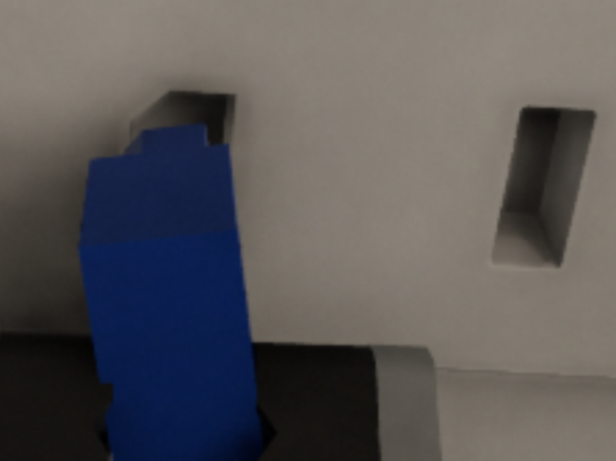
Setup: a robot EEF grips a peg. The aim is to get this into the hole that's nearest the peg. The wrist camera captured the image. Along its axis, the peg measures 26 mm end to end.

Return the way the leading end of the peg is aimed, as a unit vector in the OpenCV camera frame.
[-0.01, -0.33, 0.94]
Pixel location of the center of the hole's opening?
(178, 171)
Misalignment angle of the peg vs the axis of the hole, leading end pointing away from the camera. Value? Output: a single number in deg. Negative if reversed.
7.8
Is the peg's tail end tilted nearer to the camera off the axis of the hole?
Yes
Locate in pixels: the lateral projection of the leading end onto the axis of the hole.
(177, 224)
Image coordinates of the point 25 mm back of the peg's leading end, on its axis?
(174, 347)
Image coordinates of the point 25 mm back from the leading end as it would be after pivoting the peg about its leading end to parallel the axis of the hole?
(169, 382)
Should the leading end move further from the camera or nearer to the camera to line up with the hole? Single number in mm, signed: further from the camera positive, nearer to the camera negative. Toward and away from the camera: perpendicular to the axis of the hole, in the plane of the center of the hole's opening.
2.2
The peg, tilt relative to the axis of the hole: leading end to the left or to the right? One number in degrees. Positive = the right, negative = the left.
-0.7
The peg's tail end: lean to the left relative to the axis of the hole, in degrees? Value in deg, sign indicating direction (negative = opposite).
-0.7
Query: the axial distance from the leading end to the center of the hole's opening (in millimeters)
9.4 mm
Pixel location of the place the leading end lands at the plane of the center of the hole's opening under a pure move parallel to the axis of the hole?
(174, 153)
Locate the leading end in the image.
(173, 206)
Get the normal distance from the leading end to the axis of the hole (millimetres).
2.2 mm
